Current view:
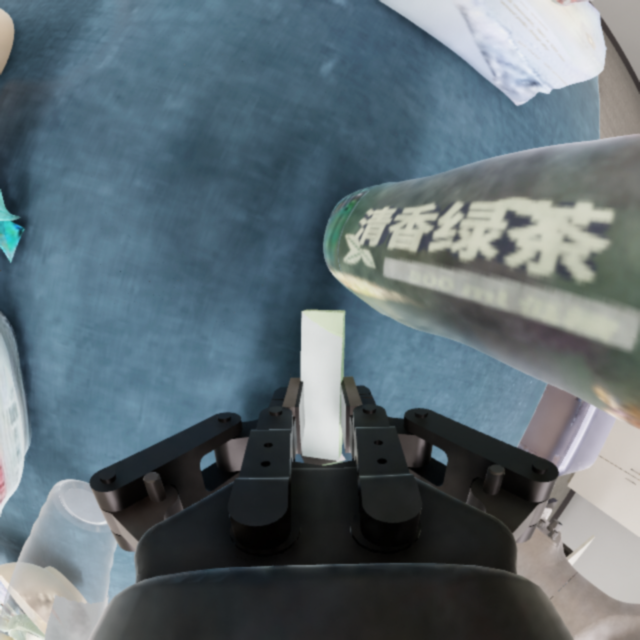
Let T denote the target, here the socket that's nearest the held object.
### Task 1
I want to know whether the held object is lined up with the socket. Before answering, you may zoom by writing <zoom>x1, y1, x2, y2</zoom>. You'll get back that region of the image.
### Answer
<zoom>170, 280, 390, 500</zoom>
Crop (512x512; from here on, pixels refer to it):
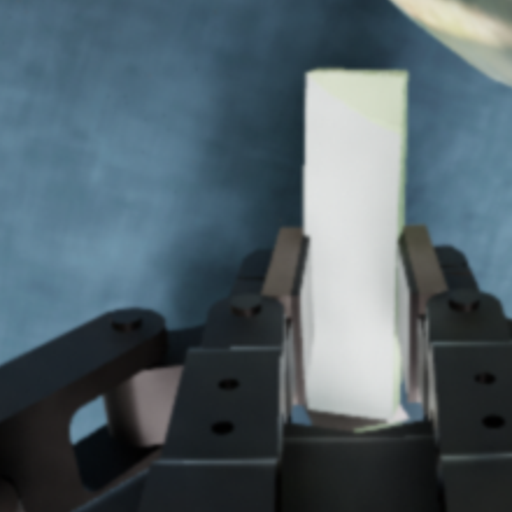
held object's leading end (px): [354, 406]
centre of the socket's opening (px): [355, 411]
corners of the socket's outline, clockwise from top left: [302, 403], [391, 388], [409, 418], [316, 436]
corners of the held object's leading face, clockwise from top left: [319, 390], [401, 401], [392, 422], [306, 410]
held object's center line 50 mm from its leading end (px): [357, 193]
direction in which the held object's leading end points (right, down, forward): [-0.01, 0.99, 0.12]
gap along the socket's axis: 3 mm
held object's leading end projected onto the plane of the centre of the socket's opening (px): [354, 417]
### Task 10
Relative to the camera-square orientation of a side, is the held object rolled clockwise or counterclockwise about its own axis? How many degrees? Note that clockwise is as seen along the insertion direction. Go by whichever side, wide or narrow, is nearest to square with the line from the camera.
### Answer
clockwise, 14 degrees
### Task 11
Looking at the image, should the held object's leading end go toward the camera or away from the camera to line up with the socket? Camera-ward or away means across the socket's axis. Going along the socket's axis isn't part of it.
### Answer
away
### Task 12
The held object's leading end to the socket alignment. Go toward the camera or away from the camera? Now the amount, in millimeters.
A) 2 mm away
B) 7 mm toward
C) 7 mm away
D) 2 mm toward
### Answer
A
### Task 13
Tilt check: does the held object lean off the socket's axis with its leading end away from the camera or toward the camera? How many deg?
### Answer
toward, 7 degrees
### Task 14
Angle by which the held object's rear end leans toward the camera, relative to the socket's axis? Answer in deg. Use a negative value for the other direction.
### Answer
-7
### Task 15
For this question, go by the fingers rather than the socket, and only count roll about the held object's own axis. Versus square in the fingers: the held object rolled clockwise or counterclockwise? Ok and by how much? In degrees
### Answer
clockwise, 15 degrees
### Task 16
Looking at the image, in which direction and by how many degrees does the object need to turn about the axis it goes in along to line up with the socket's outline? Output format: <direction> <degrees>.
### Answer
counterclockwise 32
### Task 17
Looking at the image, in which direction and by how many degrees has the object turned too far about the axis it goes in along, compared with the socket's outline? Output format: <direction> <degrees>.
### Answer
clockwise 32
